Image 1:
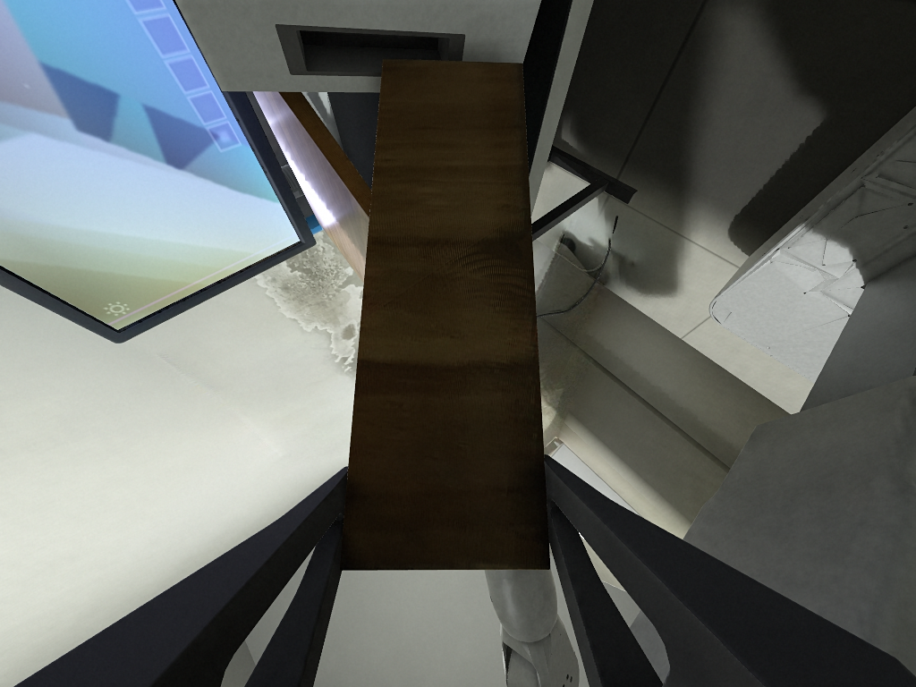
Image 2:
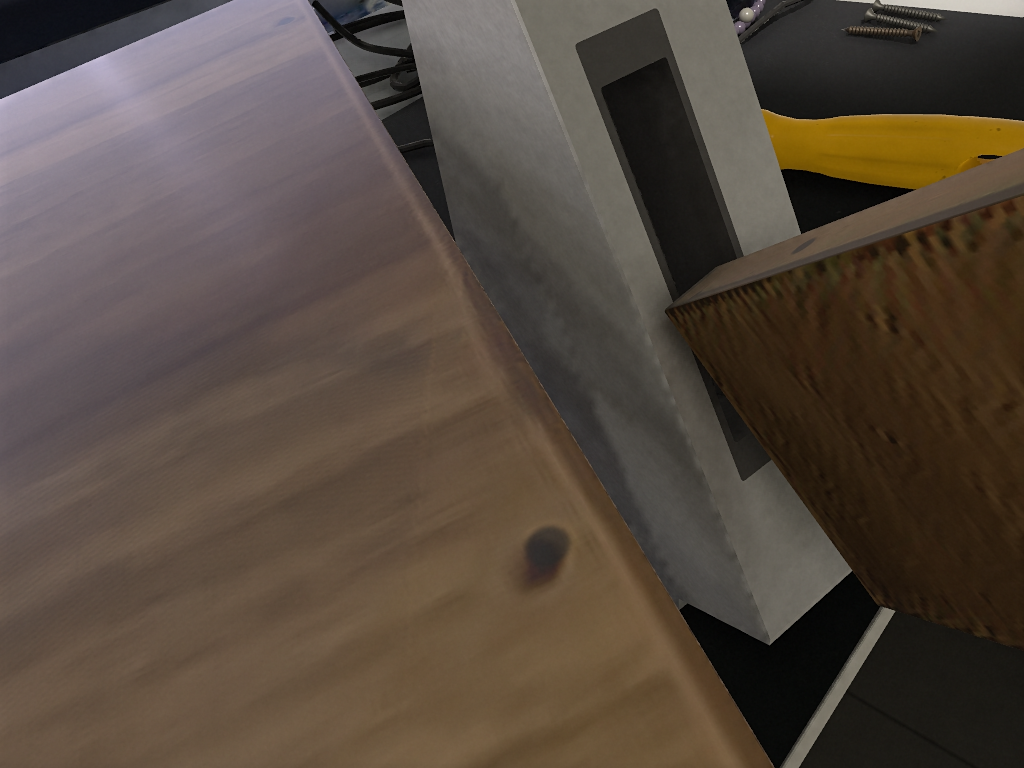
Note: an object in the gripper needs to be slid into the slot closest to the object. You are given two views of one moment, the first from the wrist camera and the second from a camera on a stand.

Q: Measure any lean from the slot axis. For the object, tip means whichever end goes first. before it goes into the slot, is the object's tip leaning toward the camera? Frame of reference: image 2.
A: no
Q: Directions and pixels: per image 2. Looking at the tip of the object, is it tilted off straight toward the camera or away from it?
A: Away
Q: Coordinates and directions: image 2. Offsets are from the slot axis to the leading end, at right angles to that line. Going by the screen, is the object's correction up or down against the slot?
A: The correction is up on the screen.
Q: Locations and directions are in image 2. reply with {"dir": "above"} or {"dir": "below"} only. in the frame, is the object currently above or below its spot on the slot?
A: {"dir": "below"}
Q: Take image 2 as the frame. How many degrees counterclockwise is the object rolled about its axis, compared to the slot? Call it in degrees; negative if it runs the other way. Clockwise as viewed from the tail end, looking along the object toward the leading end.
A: 8
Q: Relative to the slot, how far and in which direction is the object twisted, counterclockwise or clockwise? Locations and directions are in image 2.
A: It's twisted 8° counterclockwise.
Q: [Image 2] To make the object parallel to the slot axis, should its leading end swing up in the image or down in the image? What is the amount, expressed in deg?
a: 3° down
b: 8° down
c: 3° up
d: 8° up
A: d
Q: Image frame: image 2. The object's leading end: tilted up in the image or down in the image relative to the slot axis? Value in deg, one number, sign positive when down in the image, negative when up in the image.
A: 8
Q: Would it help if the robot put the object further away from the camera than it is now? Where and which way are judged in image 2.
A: No
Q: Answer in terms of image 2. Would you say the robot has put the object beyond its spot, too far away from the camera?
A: Yes
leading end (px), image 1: x=452, y=75
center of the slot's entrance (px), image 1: x=378, y=54
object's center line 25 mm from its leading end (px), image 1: x=452, y=116
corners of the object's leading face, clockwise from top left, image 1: x=382, y=57, x=522, y=62, x=516, y=91, x=388, y=87
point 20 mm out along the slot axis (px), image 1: x=386, y=83
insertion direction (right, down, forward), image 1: [-0.24, -0.92, 0.30]
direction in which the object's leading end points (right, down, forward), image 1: [0.01, -0.97, 0.23]
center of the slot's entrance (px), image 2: x=702, y=260
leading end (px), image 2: x=798, y=438
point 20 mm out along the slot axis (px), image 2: x=790, y=254
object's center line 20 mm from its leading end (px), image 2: x=877, y=440
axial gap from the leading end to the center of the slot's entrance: 10.3 mm
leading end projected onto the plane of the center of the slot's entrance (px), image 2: x=755, y=430
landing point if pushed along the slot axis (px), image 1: x=448, y=62
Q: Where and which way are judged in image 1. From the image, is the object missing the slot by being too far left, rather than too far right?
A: No
